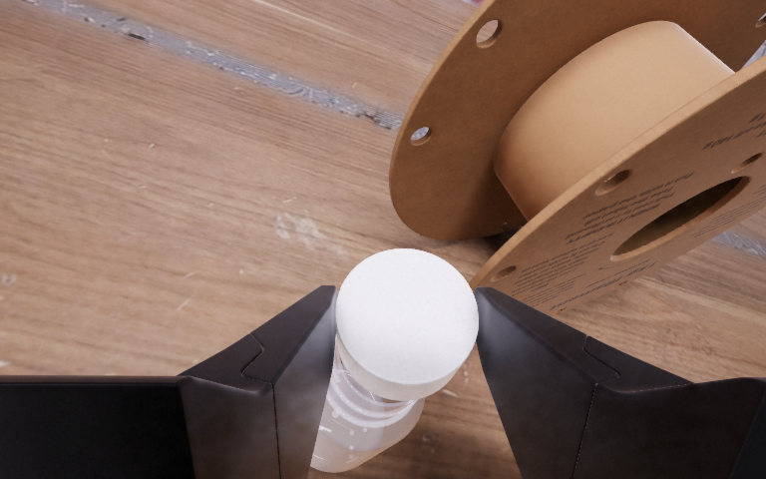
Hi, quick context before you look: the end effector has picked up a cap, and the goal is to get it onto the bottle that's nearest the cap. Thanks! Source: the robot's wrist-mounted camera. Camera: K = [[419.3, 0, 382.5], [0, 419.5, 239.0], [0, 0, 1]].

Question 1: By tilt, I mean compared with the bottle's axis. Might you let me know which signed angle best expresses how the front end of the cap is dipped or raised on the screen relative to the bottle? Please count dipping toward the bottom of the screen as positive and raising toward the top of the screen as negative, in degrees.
-5°
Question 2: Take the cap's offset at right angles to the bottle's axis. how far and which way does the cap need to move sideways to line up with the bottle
1 mm left
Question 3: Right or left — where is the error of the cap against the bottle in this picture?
Right
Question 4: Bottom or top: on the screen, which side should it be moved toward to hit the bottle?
bottom
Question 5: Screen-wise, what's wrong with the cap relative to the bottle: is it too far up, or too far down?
It's too far up on the screen.
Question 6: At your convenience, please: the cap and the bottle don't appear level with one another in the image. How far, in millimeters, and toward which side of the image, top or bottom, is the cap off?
Toward the top, 3 mm
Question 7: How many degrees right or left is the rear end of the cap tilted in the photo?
14° left.
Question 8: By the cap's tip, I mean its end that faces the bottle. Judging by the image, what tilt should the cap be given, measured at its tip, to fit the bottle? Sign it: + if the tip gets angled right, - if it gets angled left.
-14°
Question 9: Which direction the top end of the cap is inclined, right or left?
It is inclined to the left.
